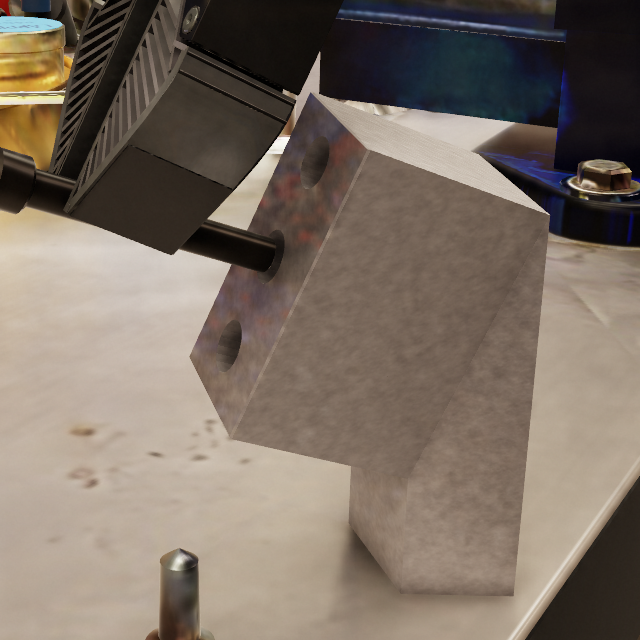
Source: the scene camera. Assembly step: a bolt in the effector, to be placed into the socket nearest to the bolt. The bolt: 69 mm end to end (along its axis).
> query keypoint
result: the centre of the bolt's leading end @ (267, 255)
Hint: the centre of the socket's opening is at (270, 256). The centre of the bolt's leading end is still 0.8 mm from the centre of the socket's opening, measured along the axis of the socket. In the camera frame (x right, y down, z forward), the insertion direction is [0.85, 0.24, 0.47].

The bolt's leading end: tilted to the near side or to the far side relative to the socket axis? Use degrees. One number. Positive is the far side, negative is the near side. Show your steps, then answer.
Leading end at (267, 255)
50 mm back along its center line: (72, 199)
If it were straight, that would be at (68, 194)
The difference has a component of 4.8 px to the near side
At about 1.33 px/mm, that's 4.8 / 1.33 = 3.6 mm
Its tail end leans asin(3.6 / 50) = 4° that way, so its leading end points to the far side
=> 4

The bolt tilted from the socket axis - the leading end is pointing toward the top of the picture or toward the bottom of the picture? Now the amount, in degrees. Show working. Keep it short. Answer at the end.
Leading end at (267, 255)
50 mm back along its center line: (72, 199)
If it were straight, that would be at (68, 194)
The difference has a component of 3.4 px toward the bottom of the picture
At about 4.63 px/mm, that's 3.4 / 4.63 = 0.7 mm
Its tail end leans asin(0.7 / 50) = 1° that way, so its leading end points toward the top of the picture
=> up, 1 deg
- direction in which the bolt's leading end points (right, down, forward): [0.82, 0.21, 0.53]
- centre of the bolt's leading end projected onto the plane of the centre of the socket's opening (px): (270, 256)
